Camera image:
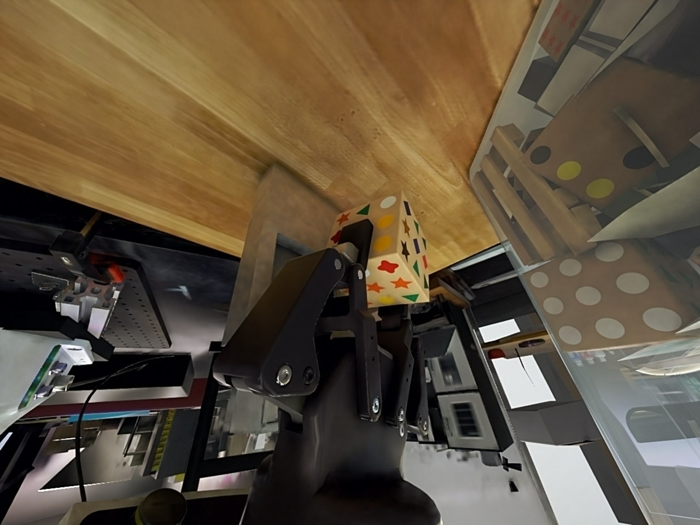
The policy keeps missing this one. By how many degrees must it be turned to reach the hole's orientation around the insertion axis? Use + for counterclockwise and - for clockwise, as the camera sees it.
12°

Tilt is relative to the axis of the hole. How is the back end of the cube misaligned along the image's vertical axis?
Tilted down

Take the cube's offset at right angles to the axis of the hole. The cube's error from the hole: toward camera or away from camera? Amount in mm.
Away from camera, 26.0 mm.

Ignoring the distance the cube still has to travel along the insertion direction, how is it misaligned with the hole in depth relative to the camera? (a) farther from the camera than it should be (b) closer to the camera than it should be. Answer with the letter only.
a
